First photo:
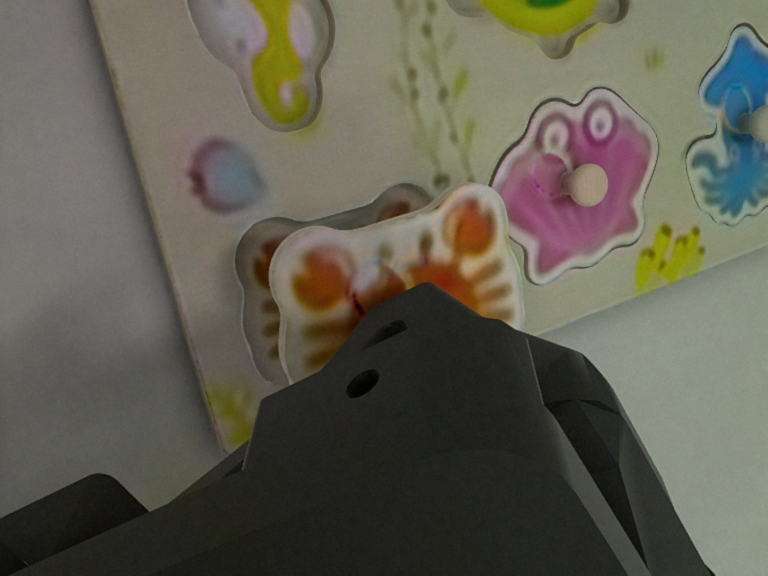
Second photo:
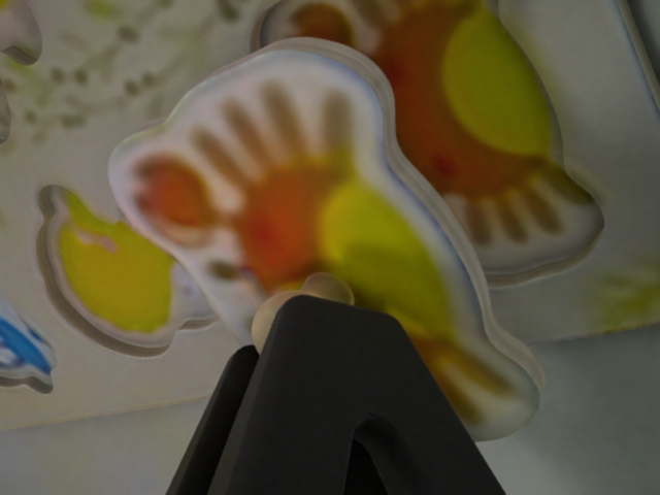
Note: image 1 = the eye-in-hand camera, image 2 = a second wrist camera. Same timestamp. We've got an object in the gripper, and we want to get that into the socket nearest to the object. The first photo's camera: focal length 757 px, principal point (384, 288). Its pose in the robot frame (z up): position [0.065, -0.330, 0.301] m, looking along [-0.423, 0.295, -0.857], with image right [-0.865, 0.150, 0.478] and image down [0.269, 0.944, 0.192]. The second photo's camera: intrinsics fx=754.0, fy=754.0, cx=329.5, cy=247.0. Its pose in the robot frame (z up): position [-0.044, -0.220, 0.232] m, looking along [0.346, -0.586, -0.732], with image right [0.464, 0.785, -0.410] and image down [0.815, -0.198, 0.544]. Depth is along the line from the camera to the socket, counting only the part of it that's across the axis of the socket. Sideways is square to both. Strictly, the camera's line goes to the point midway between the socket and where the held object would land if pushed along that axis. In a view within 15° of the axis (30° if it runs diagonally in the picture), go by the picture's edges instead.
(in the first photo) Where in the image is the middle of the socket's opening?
(350, 283)
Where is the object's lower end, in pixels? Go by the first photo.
(401, 300)
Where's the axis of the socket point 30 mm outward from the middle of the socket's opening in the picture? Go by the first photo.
(409, 309)
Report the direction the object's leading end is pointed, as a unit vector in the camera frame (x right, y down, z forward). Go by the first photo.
[-0.45, -0.21, 0.87]
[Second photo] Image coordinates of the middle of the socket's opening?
(418, 139)
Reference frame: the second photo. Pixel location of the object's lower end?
(325, 273)
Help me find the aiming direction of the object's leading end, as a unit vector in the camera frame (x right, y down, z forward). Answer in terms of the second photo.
[0.39, -0.57, 0.73]
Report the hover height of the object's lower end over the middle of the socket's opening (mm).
32
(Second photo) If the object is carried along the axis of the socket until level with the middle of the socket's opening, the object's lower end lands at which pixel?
(407, 160)
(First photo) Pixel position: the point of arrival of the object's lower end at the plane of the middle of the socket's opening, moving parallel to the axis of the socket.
(338, 273)
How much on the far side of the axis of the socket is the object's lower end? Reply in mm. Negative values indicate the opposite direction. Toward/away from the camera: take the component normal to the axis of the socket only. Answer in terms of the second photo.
4
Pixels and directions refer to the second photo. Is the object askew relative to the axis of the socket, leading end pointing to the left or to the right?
left
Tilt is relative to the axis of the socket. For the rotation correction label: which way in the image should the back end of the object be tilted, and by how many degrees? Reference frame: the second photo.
Left, 2°
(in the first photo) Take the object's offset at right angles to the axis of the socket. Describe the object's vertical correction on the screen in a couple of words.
Move it down
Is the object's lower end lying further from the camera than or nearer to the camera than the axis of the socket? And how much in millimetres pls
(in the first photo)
4 mm nearer
